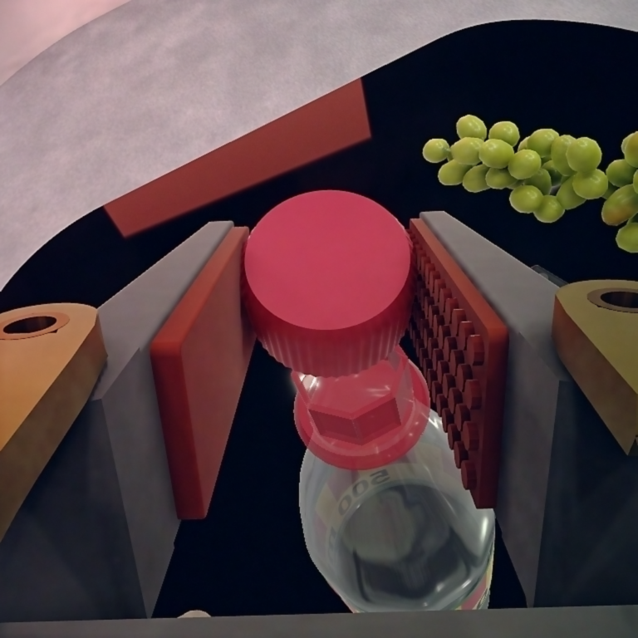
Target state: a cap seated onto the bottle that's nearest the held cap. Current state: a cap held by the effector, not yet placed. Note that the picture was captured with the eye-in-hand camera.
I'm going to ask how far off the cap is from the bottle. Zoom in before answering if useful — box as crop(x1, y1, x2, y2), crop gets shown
crop(130, 170, 460, 500)
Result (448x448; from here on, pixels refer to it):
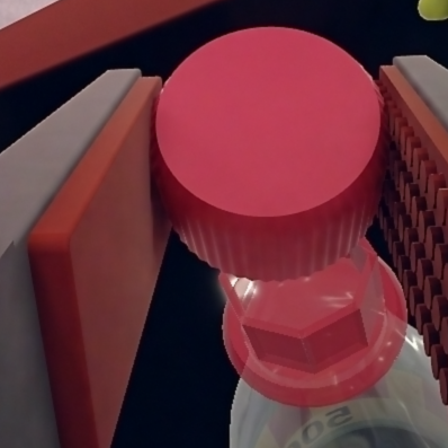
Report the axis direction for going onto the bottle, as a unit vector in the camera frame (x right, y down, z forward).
[0.21, 0.59, 0.78]
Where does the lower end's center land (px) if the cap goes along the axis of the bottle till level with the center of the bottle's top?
(295, 253)
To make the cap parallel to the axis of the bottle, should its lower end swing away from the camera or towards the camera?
Towards
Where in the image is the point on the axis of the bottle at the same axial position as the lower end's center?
(272, 192)
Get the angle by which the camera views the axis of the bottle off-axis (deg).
33.6°
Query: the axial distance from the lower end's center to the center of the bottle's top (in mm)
19.0 mm
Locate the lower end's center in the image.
(271, 179)
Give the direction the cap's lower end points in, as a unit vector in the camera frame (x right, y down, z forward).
[0.05, 0.45, 0.89]
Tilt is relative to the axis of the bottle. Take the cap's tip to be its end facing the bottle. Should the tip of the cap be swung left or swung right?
It should be swung right.
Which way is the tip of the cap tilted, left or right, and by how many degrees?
Left, 6.7 degrees
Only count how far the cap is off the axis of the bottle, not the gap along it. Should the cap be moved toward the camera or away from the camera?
toward the camera
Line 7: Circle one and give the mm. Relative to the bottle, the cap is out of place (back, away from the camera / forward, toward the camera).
Back, away from the camera, 2.3 mm
